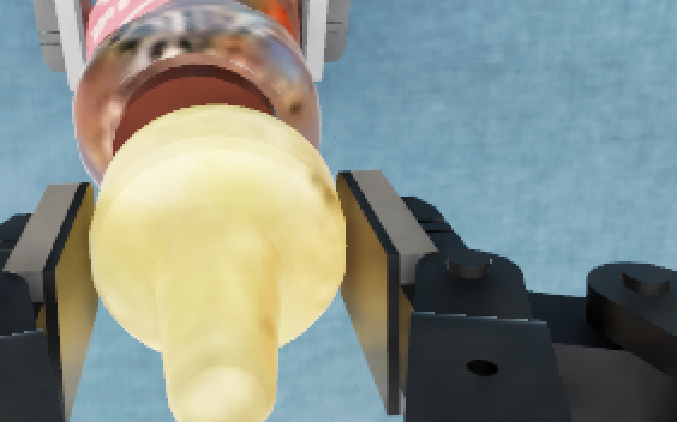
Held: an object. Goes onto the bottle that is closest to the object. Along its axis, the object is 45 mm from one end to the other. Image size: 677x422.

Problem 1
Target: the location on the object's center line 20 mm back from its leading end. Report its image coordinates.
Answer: (219, 278)
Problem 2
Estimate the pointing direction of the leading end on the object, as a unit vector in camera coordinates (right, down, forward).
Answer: [-0.03, -0.29, 0.96]
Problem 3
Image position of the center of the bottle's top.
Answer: (199, 159)
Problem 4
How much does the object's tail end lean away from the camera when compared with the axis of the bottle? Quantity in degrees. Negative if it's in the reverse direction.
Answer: 1
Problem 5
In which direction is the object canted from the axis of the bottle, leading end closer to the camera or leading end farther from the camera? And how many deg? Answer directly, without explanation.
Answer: 1 degree closer
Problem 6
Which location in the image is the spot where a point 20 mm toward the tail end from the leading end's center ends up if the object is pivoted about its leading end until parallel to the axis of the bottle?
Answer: (221, 275)
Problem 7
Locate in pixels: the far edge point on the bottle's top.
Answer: (203, 238)
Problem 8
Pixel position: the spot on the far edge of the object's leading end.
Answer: (222, 317)
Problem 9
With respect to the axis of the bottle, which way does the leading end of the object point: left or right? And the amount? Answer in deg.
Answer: 1 degree right
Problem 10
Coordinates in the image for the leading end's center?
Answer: (217, 214)
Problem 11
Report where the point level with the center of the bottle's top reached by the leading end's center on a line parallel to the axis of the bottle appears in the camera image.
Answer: (212, 145)
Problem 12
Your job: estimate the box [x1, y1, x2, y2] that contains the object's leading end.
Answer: [97, 101, 336, 317]
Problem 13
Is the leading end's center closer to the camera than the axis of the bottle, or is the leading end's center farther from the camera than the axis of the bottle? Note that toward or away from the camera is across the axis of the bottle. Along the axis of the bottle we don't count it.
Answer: closer
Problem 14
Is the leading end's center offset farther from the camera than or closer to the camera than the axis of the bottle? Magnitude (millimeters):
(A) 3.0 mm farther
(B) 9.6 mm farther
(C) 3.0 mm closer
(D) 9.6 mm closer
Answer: C
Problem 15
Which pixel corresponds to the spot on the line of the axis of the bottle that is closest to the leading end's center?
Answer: (201, 230)
